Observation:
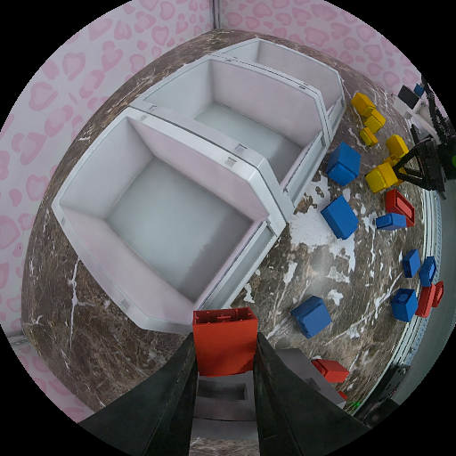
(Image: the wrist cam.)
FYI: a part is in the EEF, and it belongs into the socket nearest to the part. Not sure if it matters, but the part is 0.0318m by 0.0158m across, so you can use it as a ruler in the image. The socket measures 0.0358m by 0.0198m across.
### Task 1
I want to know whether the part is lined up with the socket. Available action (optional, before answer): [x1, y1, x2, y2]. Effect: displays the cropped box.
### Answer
[140, 260, 320, 440]
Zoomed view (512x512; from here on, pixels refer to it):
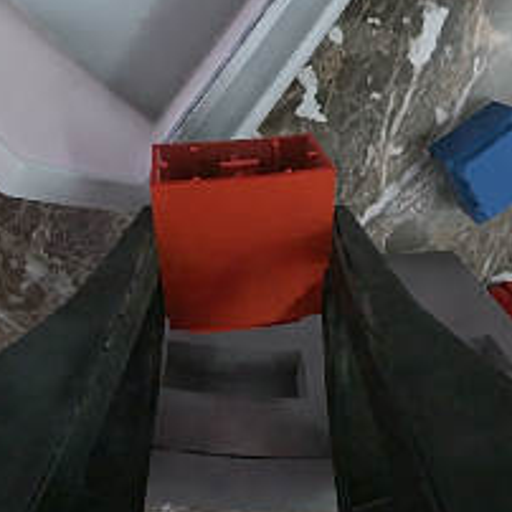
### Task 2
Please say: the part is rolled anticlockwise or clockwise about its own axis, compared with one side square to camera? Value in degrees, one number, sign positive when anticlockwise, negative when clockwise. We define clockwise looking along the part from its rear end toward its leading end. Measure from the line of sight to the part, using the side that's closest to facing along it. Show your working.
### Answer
Across its leading end, its midline runs from [182, 318] to [303, 305]
Square to the camera, that would run from [182, 313] to [304, 310]
So it's rolled about 7° anticlockwise
=> 7
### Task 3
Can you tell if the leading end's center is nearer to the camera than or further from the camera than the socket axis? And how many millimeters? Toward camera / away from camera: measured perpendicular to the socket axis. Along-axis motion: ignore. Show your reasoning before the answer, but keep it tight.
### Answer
Leading end at [243, 313], socket at [233, 370]
Gap along the axis ≈ 24.8 mm
Pushed straight in, it lands at [234, 384]
Its miss has a component of 14.1 px nearer to the camera
Scale that way ≈ 2.49 px/mm
Offset = 14.1 / 2.49 = 5.7 mm
=> nearer, 5.7 mm
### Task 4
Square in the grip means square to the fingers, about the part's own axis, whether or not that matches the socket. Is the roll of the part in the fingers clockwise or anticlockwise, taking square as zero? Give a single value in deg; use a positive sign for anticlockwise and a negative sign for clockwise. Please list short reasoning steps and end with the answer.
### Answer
Across its leading end, its midline runs from [182, 318] to [303, 305]
Square in the fingers, that would run from [183, 311] to [304, 312]
So it's rolled about 10° anticlockwise
=> 10
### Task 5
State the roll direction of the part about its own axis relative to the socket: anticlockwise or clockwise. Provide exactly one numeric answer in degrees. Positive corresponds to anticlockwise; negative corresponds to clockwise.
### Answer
10
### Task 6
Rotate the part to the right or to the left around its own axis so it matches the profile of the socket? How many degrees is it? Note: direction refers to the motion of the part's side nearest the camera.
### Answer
left, 10°
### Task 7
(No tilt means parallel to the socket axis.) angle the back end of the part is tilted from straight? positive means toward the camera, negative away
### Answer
+11°
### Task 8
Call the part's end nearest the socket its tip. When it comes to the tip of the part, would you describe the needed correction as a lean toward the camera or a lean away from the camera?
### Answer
Toward
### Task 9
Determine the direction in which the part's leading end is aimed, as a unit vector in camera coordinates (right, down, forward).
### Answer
[0.01, 1.00, 0.00]
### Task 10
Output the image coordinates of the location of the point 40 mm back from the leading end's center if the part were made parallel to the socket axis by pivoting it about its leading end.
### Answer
[262, 157]
